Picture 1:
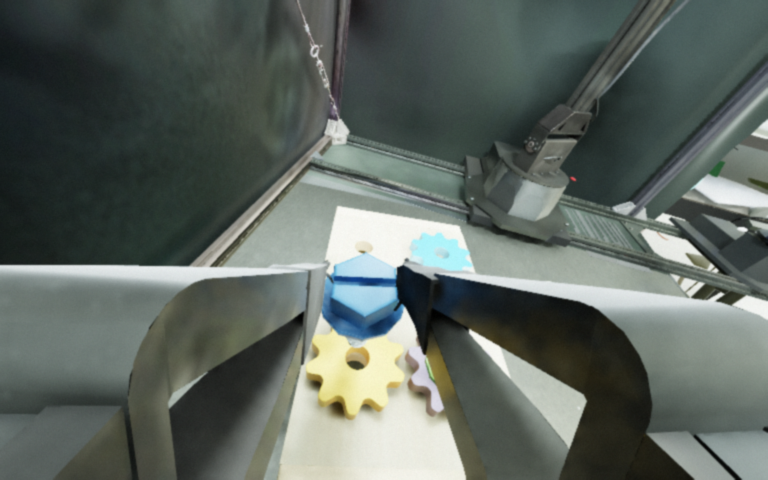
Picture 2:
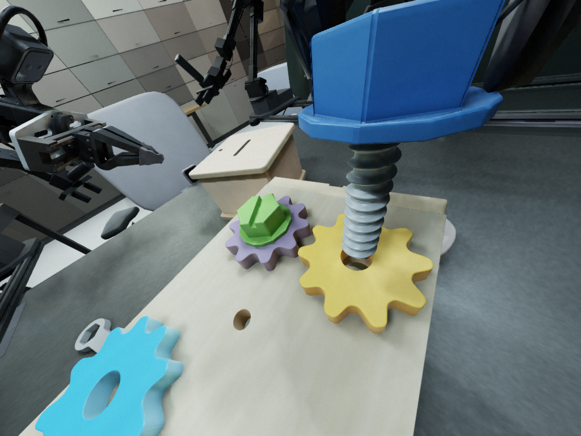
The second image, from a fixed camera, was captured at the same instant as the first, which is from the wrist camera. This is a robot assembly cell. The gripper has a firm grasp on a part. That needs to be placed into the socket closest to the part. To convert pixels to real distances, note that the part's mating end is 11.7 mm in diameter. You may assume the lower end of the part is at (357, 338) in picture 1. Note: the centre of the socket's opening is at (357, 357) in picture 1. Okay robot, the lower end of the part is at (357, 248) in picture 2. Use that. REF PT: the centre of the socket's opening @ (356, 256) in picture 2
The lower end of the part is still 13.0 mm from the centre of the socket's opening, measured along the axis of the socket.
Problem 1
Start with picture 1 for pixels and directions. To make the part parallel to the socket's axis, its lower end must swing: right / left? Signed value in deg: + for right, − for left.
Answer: -2.0
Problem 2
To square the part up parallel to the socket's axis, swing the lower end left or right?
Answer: left
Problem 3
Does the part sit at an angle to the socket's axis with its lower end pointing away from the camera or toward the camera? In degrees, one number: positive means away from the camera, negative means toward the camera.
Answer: 9.1
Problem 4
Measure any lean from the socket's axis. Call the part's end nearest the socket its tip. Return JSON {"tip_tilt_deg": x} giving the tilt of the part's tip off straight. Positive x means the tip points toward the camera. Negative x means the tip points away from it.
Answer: {"tip_tilt_deg": -9.1}
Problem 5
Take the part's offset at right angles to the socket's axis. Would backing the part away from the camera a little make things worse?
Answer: Yes
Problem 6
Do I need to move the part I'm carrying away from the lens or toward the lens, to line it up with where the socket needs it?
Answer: I need to move it toward the lens.
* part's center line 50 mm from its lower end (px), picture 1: (364, 292)
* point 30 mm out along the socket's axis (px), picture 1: (366, 329)
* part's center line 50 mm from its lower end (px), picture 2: (383, 78)
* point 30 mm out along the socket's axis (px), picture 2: (354, 207)
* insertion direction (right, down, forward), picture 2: [0.28, 0.68, 0.68]
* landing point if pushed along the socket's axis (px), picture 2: (357, 266)
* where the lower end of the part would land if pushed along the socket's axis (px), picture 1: (354, 349)
